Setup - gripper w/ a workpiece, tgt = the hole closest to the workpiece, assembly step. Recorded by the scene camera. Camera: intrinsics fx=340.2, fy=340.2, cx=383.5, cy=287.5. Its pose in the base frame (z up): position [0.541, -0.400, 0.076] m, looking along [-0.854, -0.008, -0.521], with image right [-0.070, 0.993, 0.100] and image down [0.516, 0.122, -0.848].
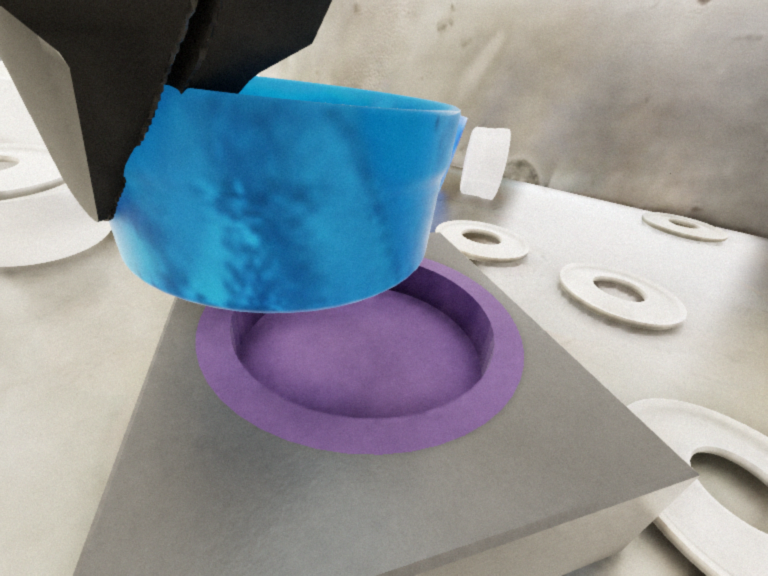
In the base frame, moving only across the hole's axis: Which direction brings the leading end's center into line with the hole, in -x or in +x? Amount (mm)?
-x, 2.3 mm

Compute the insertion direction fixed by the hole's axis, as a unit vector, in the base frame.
[0.00, 0.00, -1.00]

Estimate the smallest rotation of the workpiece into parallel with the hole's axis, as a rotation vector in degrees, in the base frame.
[1, 0, 0]

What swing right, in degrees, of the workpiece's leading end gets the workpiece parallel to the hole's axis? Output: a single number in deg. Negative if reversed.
1

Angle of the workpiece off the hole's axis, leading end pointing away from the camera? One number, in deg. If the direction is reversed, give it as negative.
0

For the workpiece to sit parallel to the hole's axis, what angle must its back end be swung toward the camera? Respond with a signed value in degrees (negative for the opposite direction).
0
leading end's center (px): (289, 239)
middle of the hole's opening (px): (366, 311)
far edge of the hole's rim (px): (359, 254)
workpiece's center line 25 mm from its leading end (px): (284, 106)
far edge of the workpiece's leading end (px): (300, 198)
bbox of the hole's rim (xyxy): [229, 254, 493, 418]
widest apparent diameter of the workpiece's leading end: 290 px
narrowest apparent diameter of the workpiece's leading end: 122 px
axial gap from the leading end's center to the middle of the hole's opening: 17.5 mm
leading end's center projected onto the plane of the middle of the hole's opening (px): (292, 307)
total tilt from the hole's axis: 1 degree
